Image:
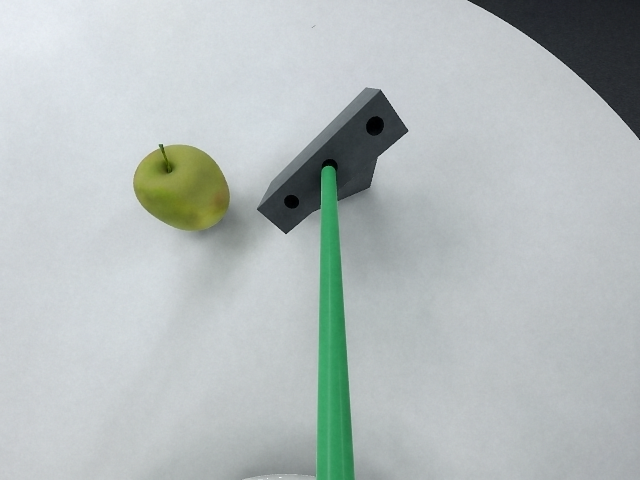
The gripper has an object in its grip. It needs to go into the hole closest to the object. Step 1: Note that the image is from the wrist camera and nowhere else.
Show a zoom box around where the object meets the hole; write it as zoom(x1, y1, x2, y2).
zoom(260, 120, 360, 220)
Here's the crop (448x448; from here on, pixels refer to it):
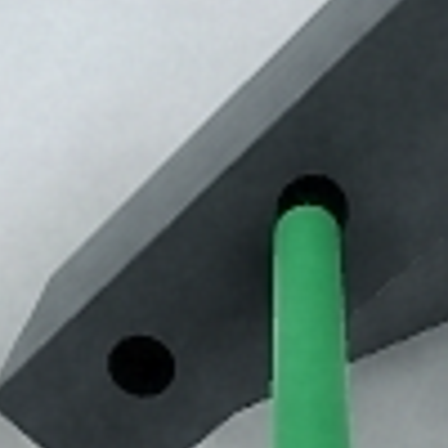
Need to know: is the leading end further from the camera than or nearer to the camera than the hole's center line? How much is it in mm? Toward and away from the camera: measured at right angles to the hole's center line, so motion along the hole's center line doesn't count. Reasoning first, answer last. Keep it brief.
Leading end at (306, 234), hole at (312, 211)
Gap along the axis ≈ 6.5 mm
Pushed straight in, it lands at (306, 218)
Its miss has a component of 6.7 px further from the camera
Scale that way ≈ 7.73 px/mm
Offset = 6.7 / 7.73 = 0.9 mm
So: further, 0.9 mm
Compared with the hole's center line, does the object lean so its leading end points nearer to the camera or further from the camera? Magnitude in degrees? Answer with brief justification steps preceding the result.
Leading end at (306, 234)
30 mm back along its center line: (310, 379)
If it were straight, that would be at (310, 327)
The difference has a component of 55.0 px further from the camera
At about 9.01 px/mm, that's 55.0 / 9.01 = 6.1 mm
Its tail end leans asin(6.1 / 30) = 12° that way, so its leading end points nearer to the camera
So: nearer, 12°
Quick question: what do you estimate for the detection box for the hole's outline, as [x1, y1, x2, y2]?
[275, 174, 348, 247]
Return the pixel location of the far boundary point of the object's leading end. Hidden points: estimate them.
(308, 262)
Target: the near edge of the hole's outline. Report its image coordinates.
(310, 174)
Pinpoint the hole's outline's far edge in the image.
(314, 247)
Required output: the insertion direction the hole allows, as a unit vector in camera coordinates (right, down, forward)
[0.02, -0.55, 0.84]
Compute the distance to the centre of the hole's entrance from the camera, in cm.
14.7 cm
